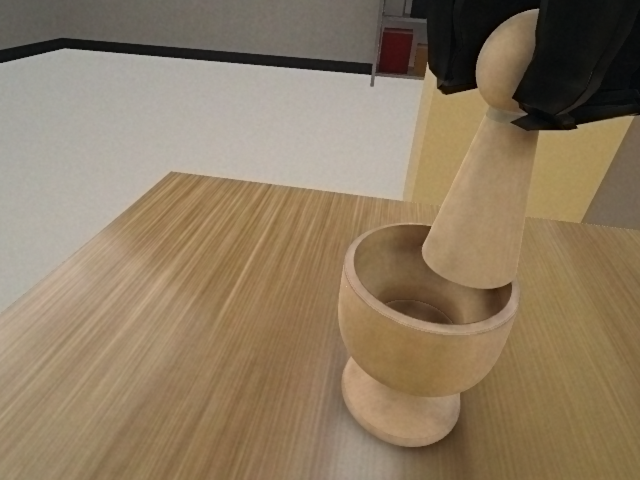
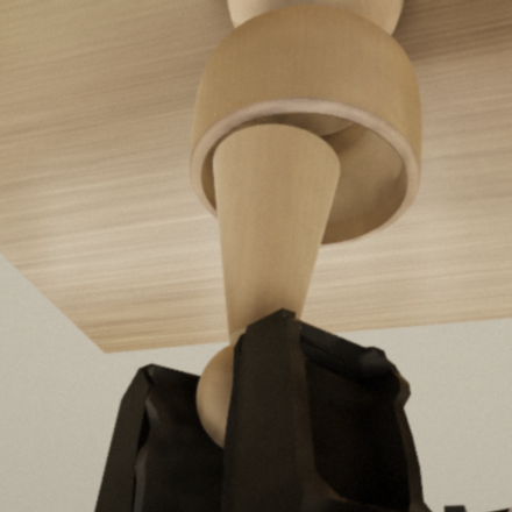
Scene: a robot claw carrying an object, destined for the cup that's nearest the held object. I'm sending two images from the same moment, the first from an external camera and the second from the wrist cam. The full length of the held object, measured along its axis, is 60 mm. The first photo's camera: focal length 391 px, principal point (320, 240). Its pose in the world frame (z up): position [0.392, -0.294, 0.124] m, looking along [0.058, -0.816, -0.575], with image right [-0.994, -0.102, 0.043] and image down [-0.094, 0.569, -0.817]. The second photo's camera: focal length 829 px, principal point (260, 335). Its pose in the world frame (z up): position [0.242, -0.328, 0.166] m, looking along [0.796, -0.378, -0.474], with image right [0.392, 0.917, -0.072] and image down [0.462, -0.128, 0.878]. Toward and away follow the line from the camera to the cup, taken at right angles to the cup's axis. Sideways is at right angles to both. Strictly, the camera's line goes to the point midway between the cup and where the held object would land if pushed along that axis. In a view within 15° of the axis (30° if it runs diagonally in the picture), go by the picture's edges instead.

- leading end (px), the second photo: (276, 167)
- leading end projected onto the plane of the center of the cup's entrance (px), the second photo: (277, 155)
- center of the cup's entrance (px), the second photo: (303, 184)
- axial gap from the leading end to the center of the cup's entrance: 2.8 mm
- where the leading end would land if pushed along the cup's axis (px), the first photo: (465, 267)
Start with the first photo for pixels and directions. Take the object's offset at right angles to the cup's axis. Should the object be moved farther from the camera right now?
No
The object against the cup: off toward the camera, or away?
away
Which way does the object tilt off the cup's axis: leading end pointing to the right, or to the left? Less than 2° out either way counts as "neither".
neither
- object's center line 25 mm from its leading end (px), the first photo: (494, 176)
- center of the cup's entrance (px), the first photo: (429, 267)
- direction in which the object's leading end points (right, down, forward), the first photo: [-0.04, 0.82, 0.57]
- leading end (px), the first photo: (467, 259)
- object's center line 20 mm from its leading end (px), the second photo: (269, 252)
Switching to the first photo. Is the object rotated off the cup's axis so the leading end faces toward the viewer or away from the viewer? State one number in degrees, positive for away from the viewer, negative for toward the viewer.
-0.3
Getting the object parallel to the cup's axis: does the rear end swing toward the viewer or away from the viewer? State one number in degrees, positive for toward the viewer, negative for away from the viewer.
0.3
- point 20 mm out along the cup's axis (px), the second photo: (298, 265)
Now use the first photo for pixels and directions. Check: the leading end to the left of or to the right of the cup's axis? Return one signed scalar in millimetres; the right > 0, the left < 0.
8.8
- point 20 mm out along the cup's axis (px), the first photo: (446, 205)
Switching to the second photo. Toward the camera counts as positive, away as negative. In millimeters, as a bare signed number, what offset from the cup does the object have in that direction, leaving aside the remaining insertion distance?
8.3
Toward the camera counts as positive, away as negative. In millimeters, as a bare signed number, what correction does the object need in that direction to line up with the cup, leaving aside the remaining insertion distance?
-8.3
